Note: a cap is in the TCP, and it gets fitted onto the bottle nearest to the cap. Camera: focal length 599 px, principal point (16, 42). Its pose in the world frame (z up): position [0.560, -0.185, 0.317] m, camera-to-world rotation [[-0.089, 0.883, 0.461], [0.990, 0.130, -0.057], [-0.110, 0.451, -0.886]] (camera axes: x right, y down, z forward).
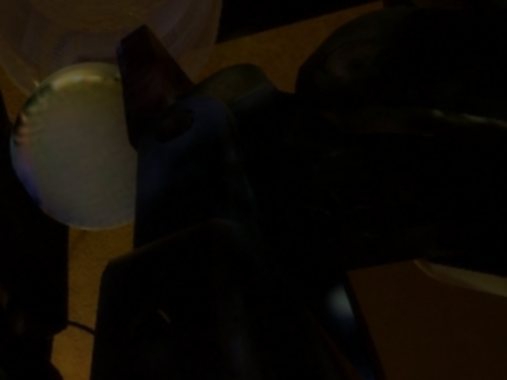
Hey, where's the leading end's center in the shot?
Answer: (95, 137)

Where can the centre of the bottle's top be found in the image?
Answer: (103, 93)

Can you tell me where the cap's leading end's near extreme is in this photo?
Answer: (97, 61)

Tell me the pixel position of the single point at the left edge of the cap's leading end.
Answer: (21, 134)

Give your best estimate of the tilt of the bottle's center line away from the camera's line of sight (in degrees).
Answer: 32°

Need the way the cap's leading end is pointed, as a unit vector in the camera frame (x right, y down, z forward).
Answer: [0.26, -0.15, 0.95]

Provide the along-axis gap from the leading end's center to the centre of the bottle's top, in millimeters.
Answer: 15.2 mm

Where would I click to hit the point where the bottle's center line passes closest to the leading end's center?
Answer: (104, 135)

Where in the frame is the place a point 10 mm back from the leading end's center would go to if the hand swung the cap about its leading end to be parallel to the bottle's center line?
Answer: (96, 170)

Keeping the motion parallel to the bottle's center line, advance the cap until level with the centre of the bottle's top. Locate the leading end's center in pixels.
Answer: (95, 95)

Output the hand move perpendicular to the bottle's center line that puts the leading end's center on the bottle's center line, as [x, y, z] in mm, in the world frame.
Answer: [-0.6, 1.6, 0.0]

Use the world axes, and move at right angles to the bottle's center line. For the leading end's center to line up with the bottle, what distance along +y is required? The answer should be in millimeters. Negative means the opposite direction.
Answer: 1.6

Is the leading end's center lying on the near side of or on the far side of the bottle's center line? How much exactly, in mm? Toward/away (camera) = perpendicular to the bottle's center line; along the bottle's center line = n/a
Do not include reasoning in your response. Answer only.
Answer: far side, 0.3 mm

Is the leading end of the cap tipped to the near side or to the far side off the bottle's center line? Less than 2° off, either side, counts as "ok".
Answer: far side

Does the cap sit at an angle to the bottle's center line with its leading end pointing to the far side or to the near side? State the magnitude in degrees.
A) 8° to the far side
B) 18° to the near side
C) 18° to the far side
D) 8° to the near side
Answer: C

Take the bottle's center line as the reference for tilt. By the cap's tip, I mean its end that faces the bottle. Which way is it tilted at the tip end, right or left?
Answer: right

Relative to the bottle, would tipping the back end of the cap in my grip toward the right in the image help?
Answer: Yes

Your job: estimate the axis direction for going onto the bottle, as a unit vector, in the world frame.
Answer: [0.00, 0.00, -1.00]

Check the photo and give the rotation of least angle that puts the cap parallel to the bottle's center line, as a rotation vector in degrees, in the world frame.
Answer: [-11, 16, 0]
